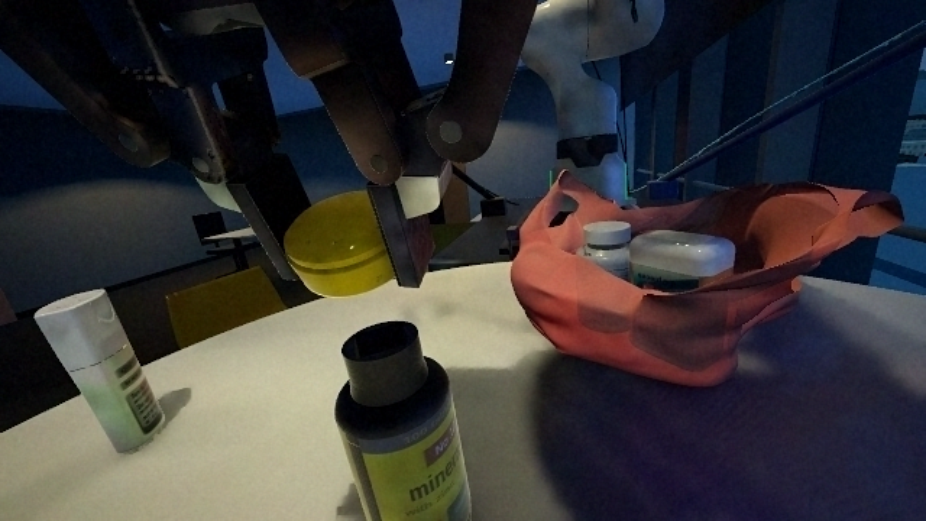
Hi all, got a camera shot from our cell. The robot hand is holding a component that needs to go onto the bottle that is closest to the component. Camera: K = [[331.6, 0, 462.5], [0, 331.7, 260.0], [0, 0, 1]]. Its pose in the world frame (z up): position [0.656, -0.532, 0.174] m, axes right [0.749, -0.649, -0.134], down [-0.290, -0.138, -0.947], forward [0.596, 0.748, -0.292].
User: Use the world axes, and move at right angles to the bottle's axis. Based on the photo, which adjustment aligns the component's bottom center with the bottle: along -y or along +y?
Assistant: +y

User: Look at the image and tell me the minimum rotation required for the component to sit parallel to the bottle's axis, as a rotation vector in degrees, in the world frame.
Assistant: [-20, 16, 0]

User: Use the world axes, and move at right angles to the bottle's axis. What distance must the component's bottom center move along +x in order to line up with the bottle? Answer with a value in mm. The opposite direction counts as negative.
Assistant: +4.2

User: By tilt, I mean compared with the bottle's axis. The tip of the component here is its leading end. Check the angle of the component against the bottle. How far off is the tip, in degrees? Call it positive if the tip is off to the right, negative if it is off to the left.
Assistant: +8°

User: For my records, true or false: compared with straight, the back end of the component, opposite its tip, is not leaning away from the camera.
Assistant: True

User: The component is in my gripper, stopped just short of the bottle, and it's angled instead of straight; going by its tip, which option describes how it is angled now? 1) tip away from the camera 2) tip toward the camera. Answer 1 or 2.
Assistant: 1

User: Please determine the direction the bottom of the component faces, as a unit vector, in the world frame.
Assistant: [0.28, 0.33, -0.90]

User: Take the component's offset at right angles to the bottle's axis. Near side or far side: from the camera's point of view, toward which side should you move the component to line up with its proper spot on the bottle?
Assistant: Far side

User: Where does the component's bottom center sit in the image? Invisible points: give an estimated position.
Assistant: x=358, y=254

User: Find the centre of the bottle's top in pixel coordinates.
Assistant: x=380, y=338

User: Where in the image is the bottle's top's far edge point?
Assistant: x=376, y=323

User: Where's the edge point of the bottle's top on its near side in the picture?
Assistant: x=385, y=358

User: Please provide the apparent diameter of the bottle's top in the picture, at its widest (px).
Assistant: 80

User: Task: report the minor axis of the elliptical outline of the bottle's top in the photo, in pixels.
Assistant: 35

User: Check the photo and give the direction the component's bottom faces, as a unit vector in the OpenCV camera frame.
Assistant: [0.11, 0.73, 0.68]

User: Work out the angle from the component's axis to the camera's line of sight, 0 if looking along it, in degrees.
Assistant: 53

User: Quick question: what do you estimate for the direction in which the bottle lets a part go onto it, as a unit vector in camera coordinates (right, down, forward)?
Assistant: [0.13, 0.95, 0.29]

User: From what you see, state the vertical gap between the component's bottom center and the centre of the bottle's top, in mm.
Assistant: 39.2

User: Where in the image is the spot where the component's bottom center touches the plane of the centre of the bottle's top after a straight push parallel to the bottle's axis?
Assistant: x=381, y=350
